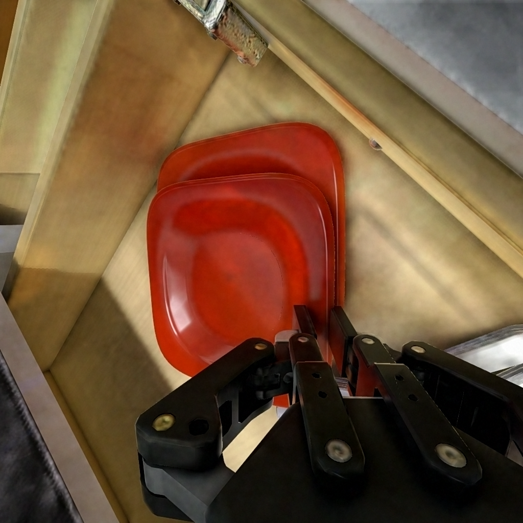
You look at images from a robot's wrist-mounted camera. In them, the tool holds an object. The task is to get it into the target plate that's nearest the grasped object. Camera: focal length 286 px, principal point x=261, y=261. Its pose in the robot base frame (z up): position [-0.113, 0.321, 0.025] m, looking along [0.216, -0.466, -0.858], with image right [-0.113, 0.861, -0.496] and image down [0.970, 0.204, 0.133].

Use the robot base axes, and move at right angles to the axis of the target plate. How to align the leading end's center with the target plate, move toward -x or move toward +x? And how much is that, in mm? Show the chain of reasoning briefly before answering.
Move toward the bottom of the picture ≈ -28.3 mm, along [0.91, 0.41, 0.00]
Move away from the viewer ≈ -4.8 mm, along [0.41, -0.91, 0.00]
x: -28.3 × 0.91 + -4.8 × 0.41 = -27.7 mm
Answer: -x, 27.7 mm
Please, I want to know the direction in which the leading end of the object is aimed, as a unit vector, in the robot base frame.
[-0.01, 0.00, -1.00]
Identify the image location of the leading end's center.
x=234, y=286
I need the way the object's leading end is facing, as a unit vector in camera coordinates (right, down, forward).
[0.49, -0.14, 0.86]
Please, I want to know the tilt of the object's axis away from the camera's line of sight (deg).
38°
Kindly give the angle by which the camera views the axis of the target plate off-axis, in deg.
36°
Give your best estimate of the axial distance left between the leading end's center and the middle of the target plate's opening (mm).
2.5 mm
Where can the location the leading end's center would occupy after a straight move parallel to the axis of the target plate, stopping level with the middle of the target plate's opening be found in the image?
x=236, y=285
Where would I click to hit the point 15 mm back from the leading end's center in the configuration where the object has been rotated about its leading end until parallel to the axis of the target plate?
x=222, y=290
